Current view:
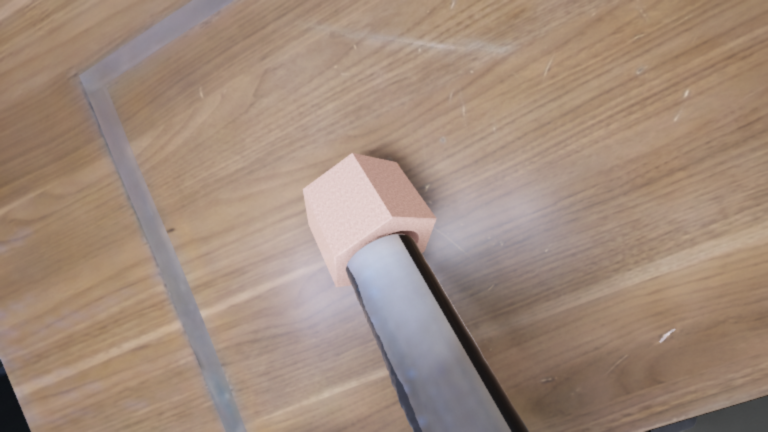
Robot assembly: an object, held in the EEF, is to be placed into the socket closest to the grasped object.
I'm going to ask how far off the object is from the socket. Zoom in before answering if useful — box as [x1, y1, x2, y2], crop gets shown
[240, 102, 570, 432]
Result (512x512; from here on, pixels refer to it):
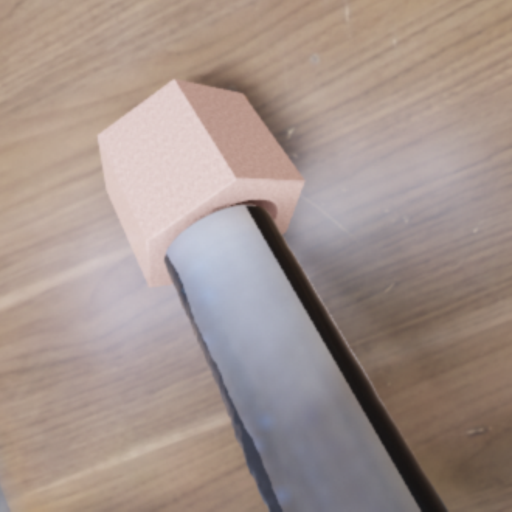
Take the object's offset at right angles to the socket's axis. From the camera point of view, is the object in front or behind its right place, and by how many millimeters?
In front, 7.1 mm
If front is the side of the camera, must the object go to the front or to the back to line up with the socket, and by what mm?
To the back, 7.1 mm.
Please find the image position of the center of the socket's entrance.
[226, 236]
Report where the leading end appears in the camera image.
[217, 237]
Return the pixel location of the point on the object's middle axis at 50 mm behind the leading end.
[276, 351]
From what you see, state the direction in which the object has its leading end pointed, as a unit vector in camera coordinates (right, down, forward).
[-0.42, -0.75, 0.51]
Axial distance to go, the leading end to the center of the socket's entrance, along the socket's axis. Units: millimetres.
1.7 mm
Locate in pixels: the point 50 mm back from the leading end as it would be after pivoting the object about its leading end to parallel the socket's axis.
[279, 350]
